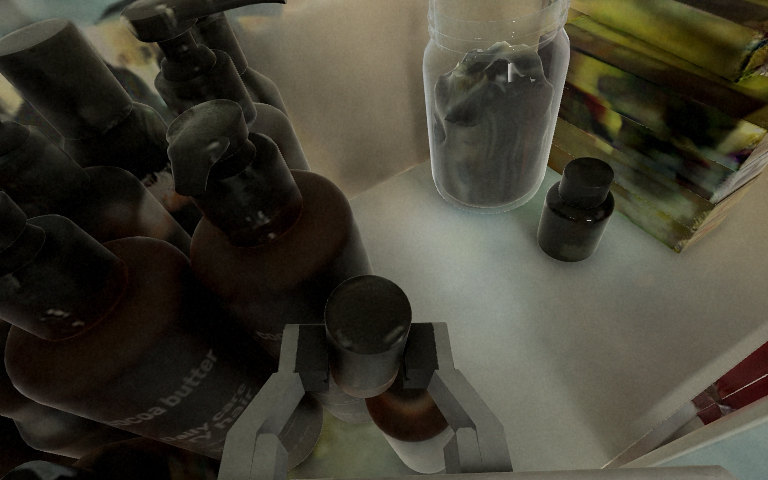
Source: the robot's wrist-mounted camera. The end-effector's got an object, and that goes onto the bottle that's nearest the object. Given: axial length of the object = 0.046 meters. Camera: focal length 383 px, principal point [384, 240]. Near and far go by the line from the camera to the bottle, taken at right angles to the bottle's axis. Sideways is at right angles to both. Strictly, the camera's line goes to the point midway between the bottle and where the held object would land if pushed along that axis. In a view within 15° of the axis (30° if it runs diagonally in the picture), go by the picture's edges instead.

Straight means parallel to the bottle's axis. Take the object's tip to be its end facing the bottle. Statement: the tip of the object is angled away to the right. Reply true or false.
false
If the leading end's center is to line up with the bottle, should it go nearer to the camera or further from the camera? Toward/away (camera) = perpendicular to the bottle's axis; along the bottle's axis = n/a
nearer
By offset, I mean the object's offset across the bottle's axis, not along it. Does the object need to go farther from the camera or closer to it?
Closer to the camera, by 8.8 mm.
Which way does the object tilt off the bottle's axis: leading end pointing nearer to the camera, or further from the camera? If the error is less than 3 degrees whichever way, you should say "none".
further
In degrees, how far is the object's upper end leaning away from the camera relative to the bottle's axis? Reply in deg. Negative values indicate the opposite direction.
-7
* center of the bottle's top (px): [409, 382]
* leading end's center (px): [364, 363]
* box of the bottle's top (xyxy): [378, 352, 441, 416]
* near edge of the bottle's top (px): [424, 413]
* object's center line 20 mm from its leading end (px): [365, 343]
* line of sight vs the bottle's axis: 19 degrees
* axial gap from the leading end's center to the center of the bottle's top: 19.1 mm
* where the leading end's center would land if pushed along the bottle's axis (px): [373, 378]
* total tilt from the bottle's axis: 13 degrees
